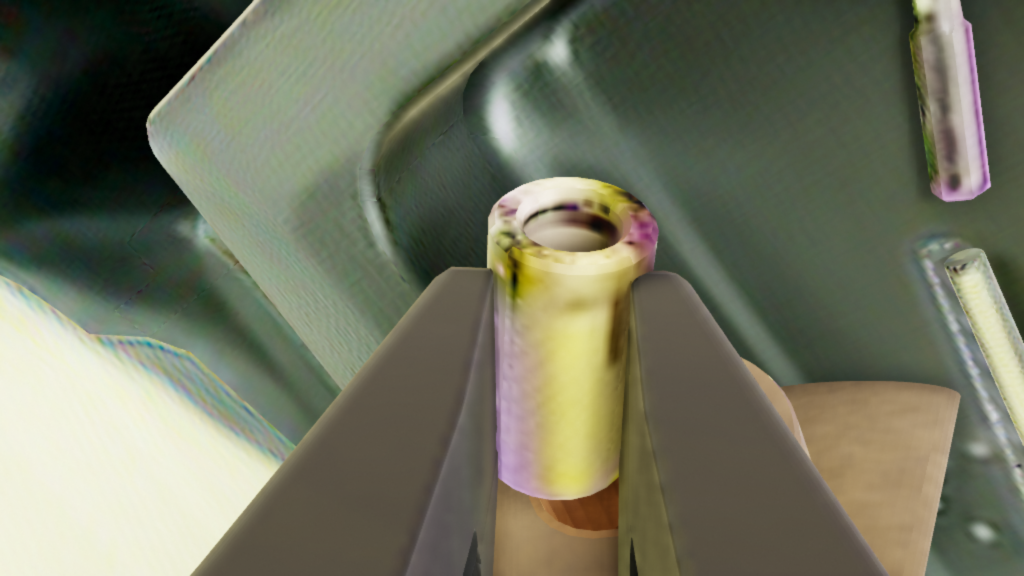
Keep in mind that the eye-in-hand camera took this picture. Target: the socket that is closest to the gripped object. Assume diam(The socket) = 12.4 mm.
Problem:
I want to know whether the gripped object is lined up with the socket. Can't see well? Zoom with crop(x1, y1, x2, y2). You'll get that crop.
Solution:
crop(230, 46, 760, 576)
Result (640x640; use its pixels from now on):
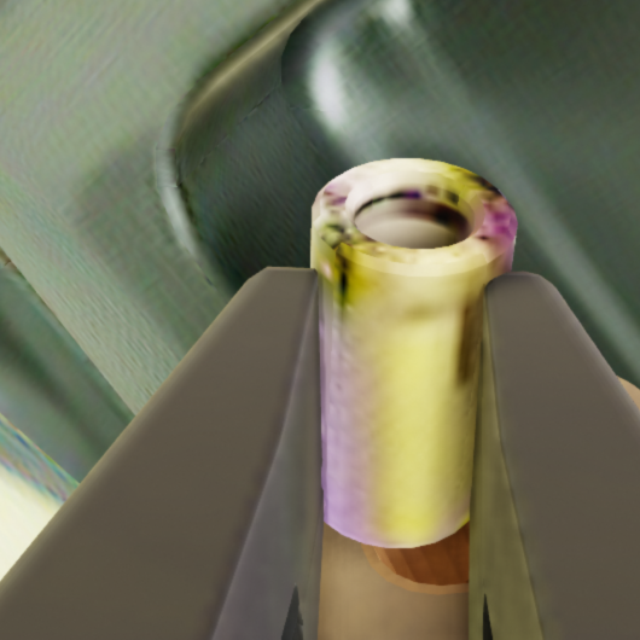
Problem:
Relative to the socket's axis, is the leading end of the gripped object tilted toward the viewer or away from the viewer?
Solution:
Away
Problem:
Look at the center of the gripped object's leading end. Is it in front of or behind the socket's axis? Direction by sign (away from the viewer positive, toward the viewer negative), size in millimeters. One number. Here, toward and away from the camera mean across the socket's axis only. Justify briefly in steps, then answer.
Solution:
Leading end at [392, 486], socket at [470, 501]
Gap along the axis ≈ 4.0 mm
Pushed straight in, it lands at [416, 534]
Its miss has a component of 6.3 px toward the viewer
Scale that way ≈ 11.69 px/mm
Offset = 6.3 / 11.69 = 0.5 mm
Answer: -0.5
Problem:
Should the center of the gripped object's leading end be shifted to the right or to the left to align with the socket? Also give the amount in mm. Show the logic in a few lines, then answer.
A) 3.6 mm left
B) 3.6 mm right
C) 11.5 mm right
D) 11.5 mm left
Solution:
Leading end at [392, 486], socket at [470, 501]
Gap along the axis ≈ 4.0 mm
Pushed straight in, it lands at [416, 534]
Its miss has a component of 62.6 px to the left
Scale that way ≈ 17.25 px/mm
Offset = 62.6 / 17.25 = 3.6 mm
Answer: B
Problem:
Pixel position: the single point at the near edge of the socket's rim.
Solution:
[506, 570]
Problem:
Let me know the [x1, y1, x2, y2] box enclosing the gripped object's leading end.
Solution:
[305, 426, 480, 553]
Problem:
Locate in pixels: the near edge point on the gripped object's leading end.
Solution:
[416, 552]
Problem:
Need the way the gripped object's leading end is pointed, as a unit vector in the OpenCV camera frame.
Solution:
[-0.03, 0.79, 0.61]
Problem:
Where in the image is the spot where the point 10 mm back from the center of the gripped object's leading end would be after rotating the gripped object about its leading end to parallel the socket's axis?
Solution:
[325, 354]
